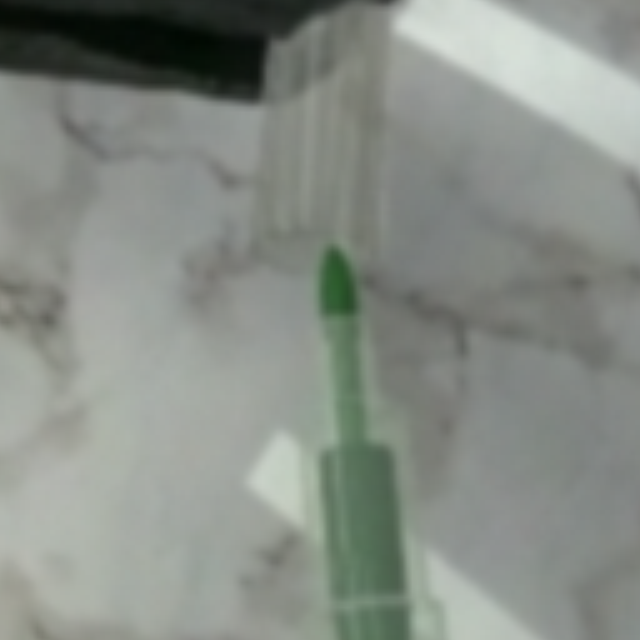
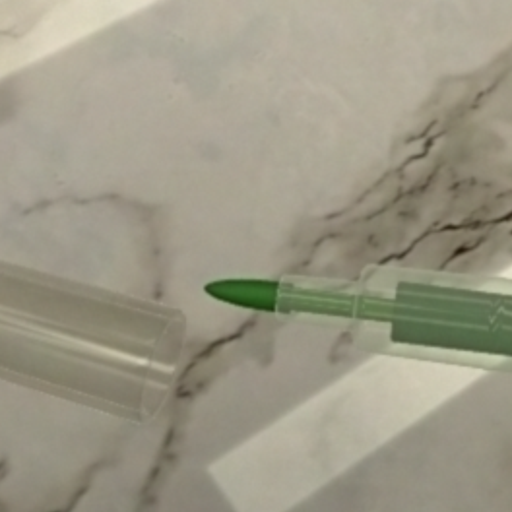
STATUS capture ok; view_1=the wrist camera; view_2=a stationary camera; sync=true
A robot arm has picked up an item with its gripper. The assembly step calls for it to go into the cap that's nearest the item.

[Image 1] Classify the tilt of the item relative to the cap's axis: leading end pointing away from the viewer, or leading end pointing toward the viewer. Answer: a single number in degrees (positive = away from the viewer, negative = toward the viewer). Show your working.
If it were straight, the item would be seen about 69° from end-on
It's seen about 65° from end-on
Its rear end leans 69 - 65 = 4° toward the viewer, so its leading end points away from the viewer
=> 4
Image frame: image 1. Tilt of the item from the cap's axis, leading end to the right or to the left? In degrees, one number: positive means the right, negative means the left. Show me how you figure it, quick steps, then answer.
Leading end at (332, 244)
20 mm back along its center line: (361, 510)
If it were straight, that would be at (316, 516)
The difference has a component of 44.0 px to the right
At about 14.65 px/mm, that's 44.0 / 14.65 = 3.0 mm
Its rear end leans asin(3.0 / 20) = 9° that way, so its leading end points to the left
=> -9
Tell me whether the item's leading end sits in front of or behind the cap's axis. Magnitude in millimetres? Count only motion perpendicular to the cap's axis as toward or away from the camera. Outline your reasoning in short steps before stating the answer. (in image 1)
Image 1: leading end at (332, 244), cap at (313, 254)
Image 2: leading end at (203, 287), cap at (163, 367)
Let g be the gap along the axis, d the offset away from image 1's camera, and s the offset to the right in image 1
s ≈ 1.4 mm
In image 1 it looks -0.8 mm out along the axis: 0.94 g + 0.35 d = -0.8
In image 2 it looks -7.2 mm across the axis (down is positive): 0.7 d - 0.71 s = -7.2
Solving: g = 2.4 mm, d = -8.9 mm
=> in front, 8.9 mm
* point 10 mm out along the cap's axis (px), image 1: (305, 375)
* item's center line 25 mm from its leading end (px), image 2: (501, 324)
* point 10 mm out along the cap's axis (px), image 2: (274, 399)
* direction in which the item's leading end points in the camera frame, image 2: [-0.99, -0.12, -0.08]
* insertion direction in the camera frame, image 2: [-0.96, -0.28, -0.02]
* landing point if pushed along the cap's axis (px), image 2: (176, 279)
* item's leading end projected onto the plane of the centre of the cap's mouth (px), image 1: (334, 214)
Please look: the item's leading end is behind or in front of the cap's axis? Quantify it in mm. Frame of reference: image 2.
in front, 5.1 mm
